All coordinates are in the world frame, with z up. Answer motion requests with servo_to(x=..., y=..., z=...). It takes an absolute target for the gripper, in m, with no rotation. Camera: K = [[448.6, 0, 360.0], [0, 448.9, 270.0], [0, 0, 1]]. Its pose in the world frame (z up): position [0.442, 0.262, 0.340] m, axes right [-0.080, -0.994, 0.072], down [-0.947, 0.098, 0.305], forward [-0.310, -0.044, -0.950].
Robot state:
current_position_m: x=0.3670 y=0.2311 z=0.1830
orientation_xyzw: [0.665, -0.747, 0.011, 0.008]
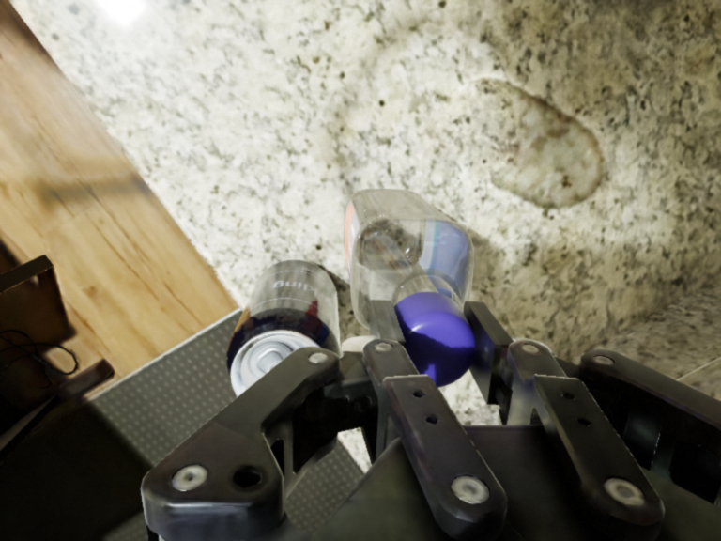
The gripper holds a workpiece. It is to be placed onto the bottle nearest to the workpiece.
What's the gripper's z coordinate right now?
0.1830 m

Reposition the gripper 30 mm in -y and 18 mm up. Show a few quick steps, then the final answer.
Now at x=0.3670 y=0.2311 z=0.1830
Move by x=0.0000 y=-0.0300 z=0.0180
x: 0.3670 + 0.0000 = 0.3670
y: 0.2311 - 0.0300 = 0.2011
z: 0.1830 + 0.0180 = 0.2010
Answer: servo_to(x=0.3670, y=0.2011, z=0.2010)

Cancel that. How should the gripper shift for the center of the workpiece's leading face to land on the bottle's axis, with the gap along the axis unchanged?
servo_to(x=0.3663, y=0.2248, z=0.1830)
